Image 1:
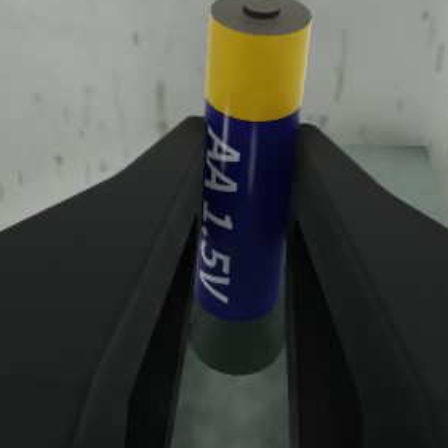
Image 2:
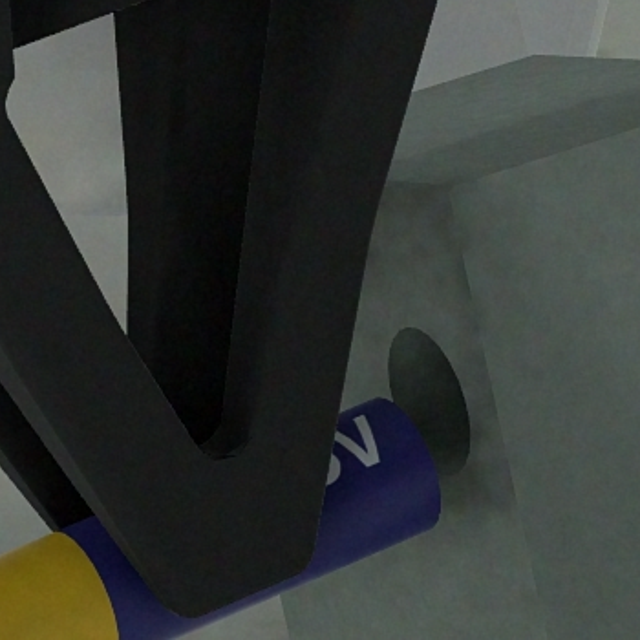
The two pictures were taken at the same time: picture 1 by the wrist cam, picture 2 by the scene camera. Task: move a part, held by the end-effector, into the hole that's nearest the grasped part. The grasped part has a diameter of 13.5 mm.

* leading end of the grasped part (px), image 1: (237, 289)
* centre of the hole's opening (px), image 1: (237, 333)
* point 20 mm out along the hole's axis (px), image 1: (246, 237)
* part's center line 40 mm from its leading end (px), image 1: (256, 67)
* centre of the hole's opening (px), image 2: (428, 401)
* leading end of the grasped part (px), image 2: (403, 463)
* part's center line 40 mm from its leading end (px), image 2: (40, 617)
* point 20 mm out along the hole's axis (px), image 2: (247, 462)
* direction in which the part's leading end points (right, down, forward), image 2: [0.84, -0.33, 0.42]
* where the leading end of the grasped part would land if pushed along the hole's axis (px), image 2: (440, 450)
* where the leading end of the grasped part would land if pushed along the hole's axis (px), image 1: (235, 307)
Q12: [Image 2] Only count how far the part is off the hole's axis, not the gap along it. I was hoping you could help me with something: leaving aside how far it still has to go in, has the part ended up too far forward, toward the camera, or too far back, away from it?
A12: back
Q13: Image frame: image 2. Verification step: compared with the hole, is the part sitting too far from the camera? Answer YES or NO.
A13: YES
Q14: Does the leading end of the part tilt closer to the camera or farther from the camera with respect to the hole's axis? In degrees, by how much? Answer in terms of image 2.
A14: closer, 1 deg
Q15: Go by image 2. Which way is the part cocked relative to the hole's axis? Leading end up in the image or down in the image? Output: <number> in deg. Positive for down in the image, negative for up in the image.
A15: -4
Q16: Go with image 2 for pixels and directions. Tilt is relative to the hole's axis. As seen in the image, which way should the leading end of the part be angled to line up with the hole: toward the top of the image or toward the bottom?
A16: bottom
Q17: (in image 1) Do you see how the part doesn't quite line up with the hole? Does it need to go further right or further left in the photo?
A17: It needs to go further right.
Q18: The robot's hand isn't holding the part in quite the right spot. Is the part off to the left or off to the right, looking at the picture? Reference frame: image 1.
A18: It's off to the left.
